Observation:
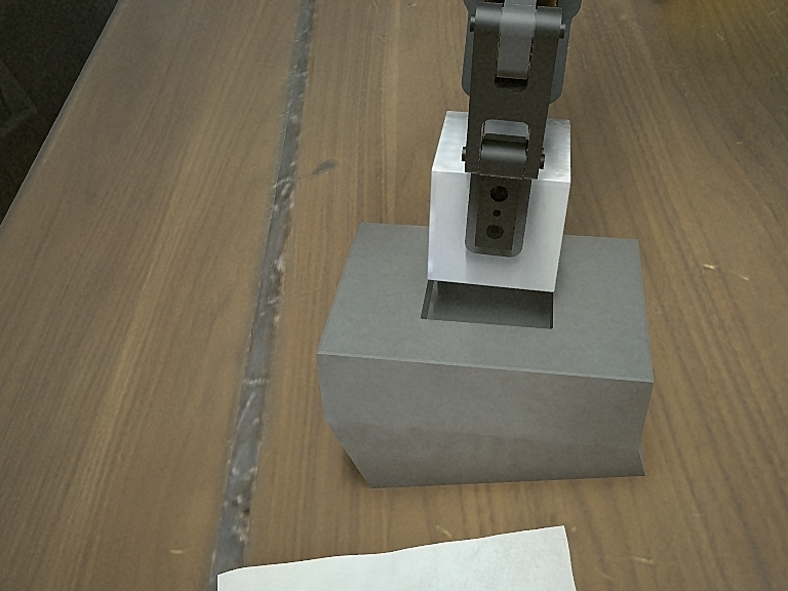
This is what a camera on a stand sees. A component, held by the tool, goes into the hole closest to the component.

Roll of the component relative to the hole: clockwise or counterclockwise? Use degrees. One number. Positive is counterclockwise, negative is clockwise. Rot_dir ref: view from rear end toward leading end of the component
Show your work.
Across its leading end, its midline runs from (434, 244) to (554, 256)
Matched to the hole, that would run from (434, 244) to (554, 256)
So it's rolled about 0°
Answer: 0
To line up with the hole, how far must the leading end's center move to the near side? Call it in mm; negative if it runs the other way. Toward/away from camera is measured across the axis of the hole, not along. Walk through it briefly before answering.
Leading end at (494, 250), hole at (490, 281)
Gap along the axis ≈ 8.2 mm
Pushed straight in, it lands at (493, 265)
Its miss has a component of 15.7 px to the far side
Scale that way ≈ 1.43 px/mm
Offset = 15.7 / 1.43 = 11.0 mm
Answer: 11.0
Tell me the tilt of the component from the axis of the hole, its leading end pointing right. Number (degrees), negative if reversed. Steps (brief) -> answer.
Leading end at (494, 250)
10 mm back along its center line: (496, 230)
If it were straight, that would be at (495, 231)
The difference has a component of 0.8 px right
At about 2.38 px/mm, that's 0.8 / 2.38 = 0.3 mm
Its rear end leans asin(0.3 / 10) = 2° that way, so its leading end points left
Answer: -2
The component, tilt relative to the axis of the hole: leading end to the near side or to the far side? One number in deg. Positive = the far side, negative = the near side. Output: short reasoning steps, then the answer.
If it were straight, the component would be seen about 54° from end-on
It's seen about 57° from end-on
Its rear end leans 57 - 54 = 3° to the far side, so its leading end points to the near side
Answer: -3
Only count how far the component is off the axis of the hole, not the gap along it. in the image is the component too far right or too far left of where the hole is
too far right
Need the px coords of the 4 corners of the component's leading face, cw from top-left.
(441, 213), (555, 223), (554, 293), (426, 280)
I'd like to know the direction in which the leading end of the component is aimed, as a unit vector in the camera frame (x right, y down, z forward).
[-0.01, 0.80, 0.59]
